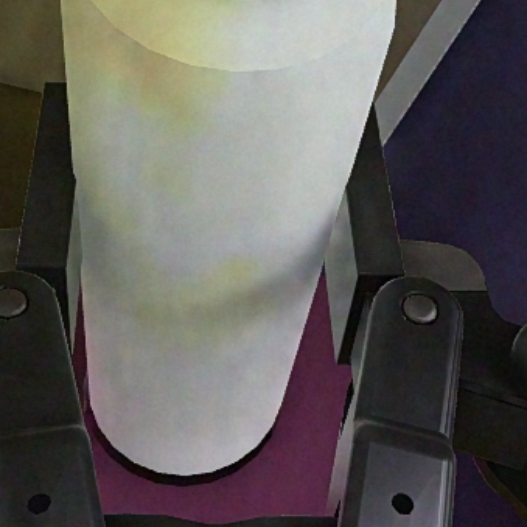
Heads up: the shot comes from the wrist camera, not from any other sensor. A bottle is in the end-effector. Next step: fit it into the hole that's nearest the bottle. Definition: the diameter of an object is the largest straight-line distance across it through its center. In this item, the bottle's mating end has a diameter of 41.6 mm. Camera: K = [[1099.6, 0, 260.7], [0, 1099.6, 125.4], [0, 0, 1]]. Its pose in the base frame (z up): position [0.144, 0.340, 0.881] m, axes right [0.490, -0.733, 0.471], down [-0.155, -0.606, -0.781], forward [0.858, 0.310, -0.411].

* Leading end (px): x=187, y=380
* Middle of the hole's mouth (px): x=184, y=386
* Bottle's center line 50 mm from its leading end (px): x=201, y=270
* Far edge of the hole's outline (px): x=200, y=295
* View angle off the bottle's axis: 22.4 degrees
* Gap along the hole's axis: 1.7 mm
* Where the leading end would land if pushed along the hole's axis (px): x=186, y=383
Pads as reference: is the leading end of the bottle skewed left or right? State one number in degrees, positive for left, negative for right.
0.0
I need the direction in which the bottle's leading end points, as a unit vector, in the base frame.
[0.55, -0.02, -0.83]
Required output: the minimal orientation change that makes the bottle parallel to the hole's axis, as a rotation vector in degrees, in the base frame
[1, 0, 1]
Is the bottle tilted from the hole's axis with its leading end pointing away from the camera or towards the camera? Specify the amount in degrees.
Towards, 0.7 degrees
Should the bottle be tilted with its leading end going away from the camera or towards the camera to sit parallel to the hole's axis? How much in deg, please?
Away, 0.7 degrees
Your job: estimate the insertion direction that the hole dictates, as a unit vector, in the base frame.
[0.56, 0.00, -0.83]
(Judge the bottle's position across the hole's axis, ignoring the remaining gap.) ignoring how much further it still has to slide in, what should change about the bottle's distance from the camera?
make it closer
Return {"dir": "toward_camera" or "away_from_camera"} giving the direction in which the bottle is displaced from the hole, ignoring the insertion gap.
{"dir": "away_from_camera"}
